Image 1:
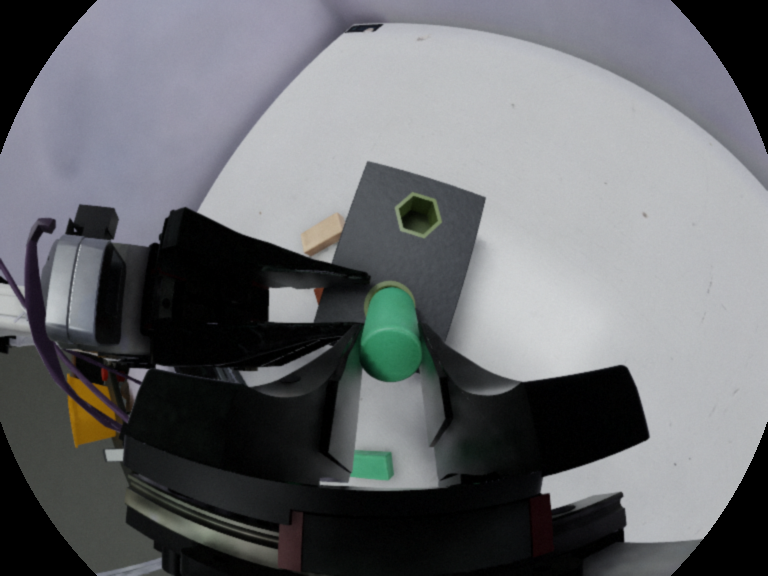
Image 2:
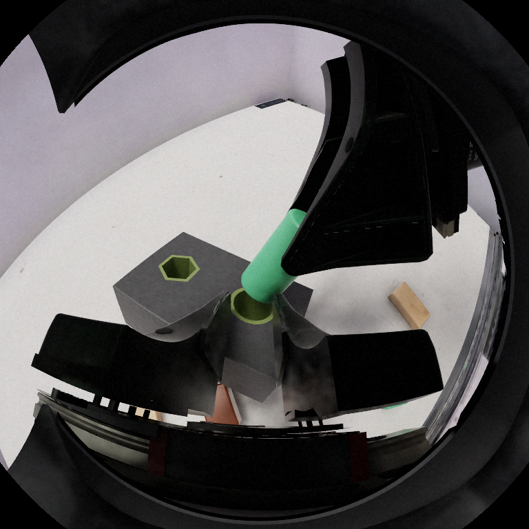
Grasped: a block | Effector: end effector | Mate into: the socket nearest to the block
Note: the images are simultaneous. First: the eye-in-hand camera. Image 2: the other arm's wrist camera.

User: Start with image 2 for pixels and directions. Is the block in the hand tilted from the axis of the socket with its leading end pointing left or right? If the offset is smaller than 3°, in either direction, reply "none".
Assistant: Left
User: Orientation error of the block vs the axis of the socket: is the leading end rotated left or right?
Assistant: Left
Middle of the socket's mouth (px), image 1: [389, 306]
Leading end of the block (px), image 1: [391, 308]
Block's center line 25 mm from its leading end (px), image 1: [391, 324]
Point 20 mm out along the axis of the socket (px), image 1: [389, 308]
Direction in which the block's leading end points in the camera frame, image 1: [0.03, -0.29, 0.96]
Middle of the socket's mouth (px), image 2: [253, 304]
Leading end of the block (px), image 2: [258, 286]
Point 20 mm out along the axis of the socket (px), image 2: [258, 287]
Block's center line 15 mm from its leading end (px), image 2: [269, 274]
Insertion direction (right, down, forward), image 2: [-0.23, 0.75, 0.62]
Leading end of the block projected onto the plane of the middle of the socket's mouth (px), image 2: [253, 303]
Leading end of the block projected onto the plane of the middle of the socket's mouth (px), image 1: [391, 307]
